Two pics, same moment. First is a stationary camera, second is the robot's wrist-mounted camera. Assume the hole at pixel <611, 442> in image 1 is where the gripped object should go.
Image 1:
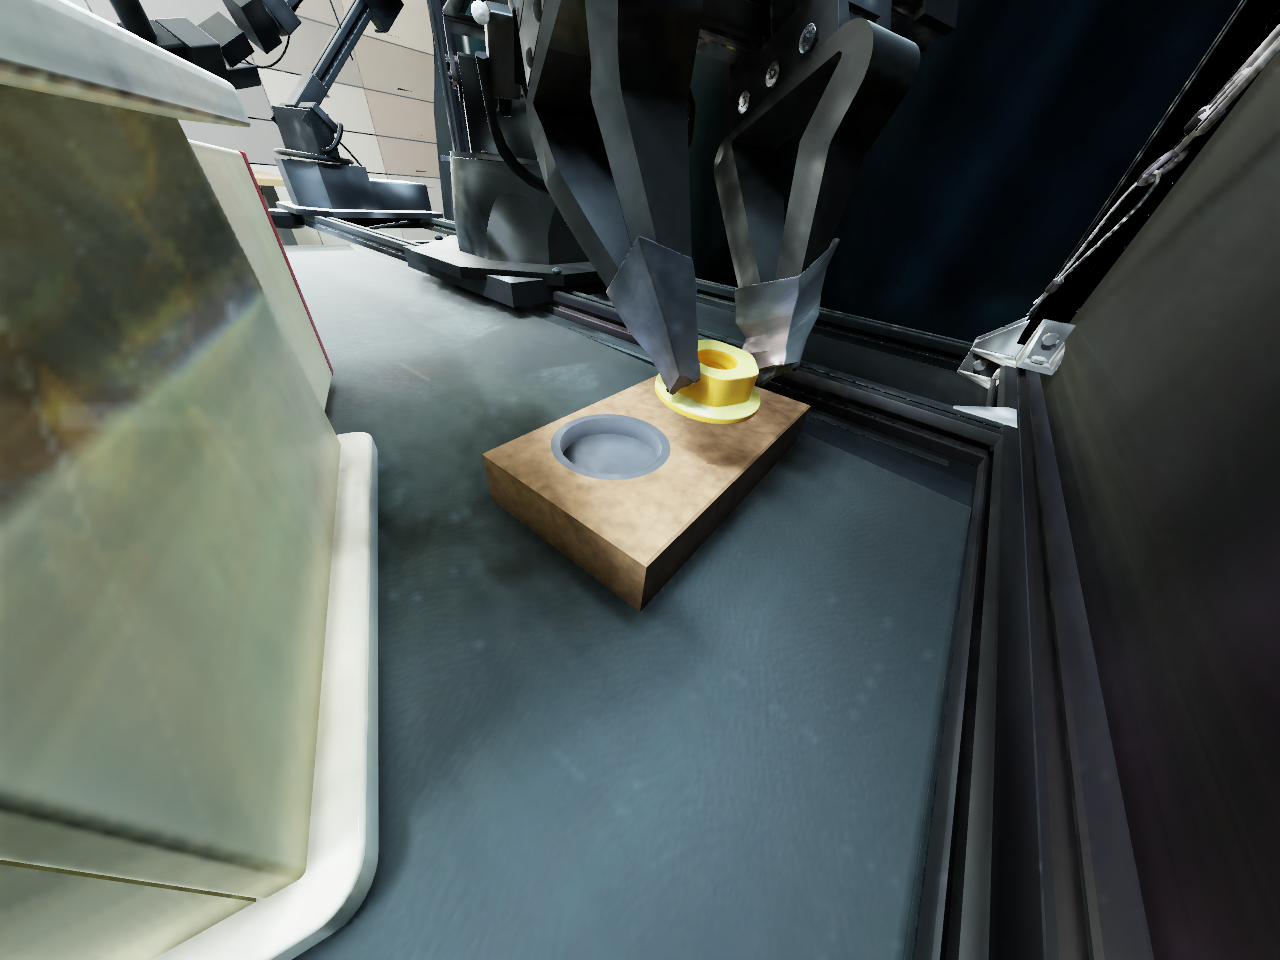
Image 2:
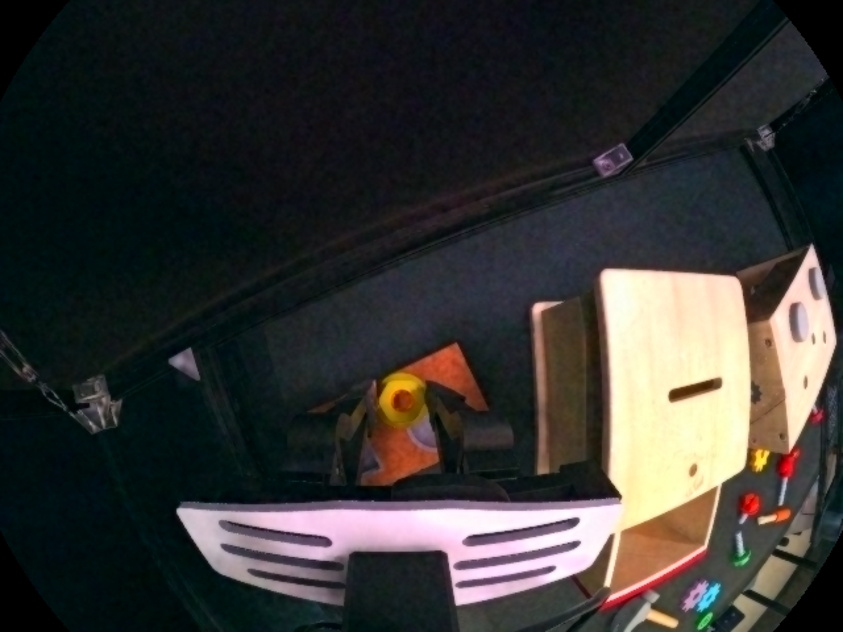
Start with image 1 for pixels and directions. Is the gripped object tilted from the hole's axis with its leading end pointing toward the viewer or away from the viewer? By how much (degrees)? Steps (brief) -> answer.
If it were straight, the gripped object would be seen about 66° from end-on
It's seen about 62° from end-on
Its back end leans 66 - 62 = 4° toward the viewer, so its leading end points away from the viewer
Answer: away, 4°
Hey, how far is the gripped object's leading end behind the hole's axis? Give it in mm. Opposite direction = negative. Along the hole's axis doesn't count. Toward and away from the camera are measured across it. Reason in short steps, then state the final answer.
Leading end at (706, 394), hole at (611, 442)
Gap along the axis ≈ 24.9 mm
Pushed straight in, it lands at (693, 456)
Its miss has a component of 3.8 px toward the viewer
Scale that way ≈ 1.48 px/mm
Offset = 3.8 / 1.48 = 2.6 mm
Answer: -2.6
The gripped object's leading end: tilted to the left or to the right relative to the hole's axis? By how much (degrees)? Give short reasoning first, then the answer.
Leading end at (706, 394)
10 mm back along its center line: (714, 366)
If it were straight, that would be at (712, 365)
The difference has a component of 1.7 px to the right
At about 3.21 px/mm, that's 1.7 / 3.21 = 0.5 mm
Its back end leans asin(0.5 / 10) = 3° that way, so its leading end points to the left
Answer: left, 3°
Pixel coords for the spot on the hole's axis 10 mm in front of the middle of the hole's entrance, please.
(612, 419)
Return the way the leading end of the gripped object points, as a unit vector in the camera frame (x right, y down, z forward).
[-0.13, 0.72, 0.68]
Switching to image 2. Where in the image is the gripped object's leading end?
(401, 400)
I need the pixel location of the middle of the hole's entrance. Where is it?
(437, 422)
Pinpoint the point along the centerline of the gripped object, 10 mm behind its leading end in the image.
(401, 400)
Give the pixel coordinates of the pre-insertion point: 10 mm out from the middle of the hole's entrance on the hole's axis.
(439, 424)
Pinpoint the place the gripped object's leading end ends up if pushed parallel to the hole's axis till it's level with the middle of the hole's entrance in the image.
(401, 396)
